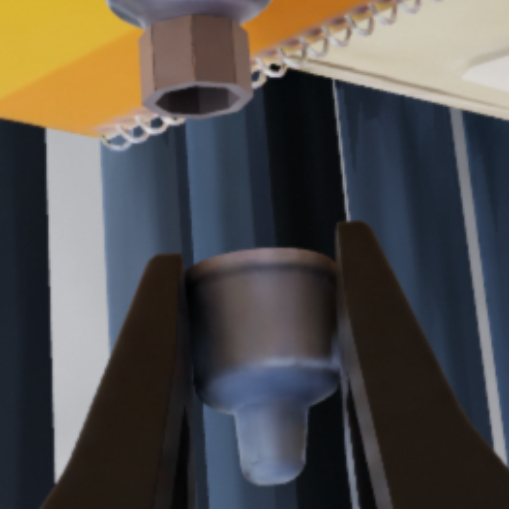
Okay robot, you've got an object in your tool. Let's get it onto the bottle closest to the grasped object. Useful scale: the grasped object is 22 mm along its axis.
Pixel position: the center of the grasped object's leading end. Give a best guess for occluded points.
(259, 275)

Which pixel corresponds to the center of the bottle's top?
(197, 101)

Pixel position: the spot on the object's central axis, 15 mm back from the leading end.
(268, 411)

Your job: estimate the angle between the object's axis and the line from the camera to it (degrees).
69.1

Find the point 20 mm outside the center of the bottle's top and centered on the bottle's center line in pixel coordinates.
(208, 267)

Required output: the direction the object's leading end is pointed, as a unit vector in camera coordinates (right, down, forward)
[-0.13, -0.88, 0.46]

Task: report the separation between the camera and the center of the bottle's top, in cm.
17.3 cm

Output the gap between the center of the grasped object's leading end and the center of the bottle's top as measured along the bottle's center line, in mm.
23.0

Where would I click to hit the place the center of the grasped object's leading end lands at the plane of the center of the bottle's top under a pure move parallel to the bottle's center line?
(244, 77)

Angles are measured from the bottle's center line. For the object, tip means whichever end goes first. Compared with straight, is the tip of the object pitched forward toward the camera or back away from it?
The tip is pitched back away from the camera.

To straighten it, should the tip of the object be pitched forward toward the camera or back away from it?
The tip should be pitched forward toward the camera.

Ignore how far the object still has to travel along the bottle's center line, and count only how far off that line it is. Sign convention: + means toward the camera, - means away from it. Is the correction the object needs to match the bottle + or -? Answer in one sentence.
The correction is -.

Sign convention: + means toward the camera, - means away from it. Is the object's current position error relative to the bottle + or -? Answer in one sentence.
The error is +.
